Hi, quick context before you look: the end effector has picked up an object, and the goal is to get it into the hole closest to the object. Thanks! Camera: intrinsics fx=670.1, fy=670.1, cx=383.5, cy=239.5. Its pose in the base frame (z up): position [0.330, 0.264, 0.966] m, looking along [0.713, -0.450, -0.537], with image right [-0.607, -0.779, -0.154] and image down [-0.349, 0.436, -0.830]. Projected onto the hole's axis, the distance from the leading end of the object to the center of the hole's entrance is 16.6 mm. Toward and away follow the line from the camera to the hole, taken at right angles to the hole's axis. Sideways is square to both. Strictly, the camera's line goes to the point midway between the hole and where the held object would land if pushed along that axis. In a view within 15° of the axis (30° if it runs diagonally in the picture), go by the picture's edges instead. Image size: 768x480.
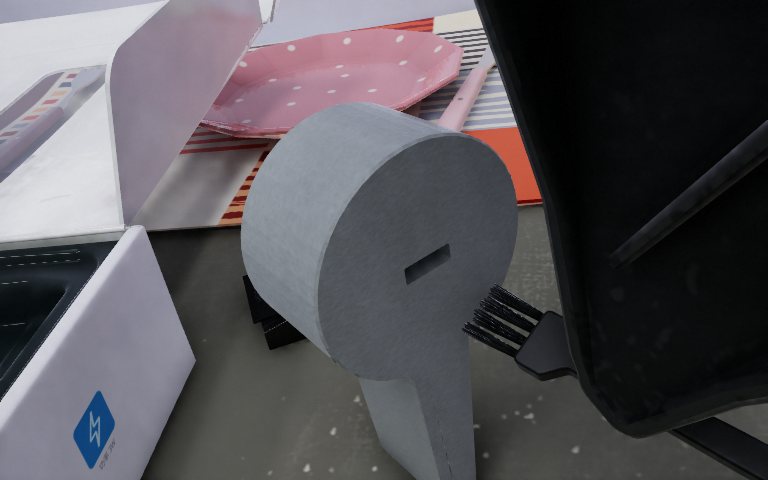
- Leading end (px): (477, 307)
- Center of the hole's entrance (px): (428, 263)
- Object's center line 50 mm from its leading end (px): (733, 448)
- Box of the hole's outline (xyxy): [403, 242, 451, 285]
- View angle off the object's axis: 62°
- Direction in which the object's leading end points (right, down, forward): [-0.70, -0.37, 0.61]
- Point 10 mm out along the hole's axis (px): (459, 282)
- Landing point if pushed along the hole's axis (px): (423, 275)

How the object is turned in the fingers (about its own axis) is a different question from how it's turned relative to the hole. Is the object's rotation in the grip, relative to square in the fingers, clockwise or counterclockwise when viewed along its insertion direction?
Counterclockwise

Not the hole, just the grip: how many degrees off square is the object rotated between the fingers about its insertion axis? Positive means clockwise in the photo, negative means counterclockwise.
-26°

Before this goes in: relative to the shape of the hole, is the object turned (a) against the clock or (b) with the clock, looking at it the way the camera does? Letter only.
a

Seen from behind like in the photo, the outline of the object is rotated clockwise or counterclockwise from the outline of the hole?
counterclockwise

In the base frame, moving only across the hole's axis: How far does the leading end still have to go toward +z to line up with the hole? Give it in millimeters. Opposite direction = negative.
2.0

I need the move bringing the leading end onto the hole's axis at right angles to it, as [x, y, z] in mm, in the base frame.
[0.0, -1.8, 2.0]

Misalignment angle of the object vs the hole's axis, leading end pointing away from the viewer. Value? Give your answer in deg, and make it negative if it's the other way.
-8

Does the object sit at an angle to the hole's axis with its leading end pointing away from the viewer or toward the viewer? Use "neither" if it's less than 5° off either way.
Toward

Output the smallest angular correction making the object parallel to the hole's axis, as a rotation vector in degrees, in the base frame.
[0, 5, -6]
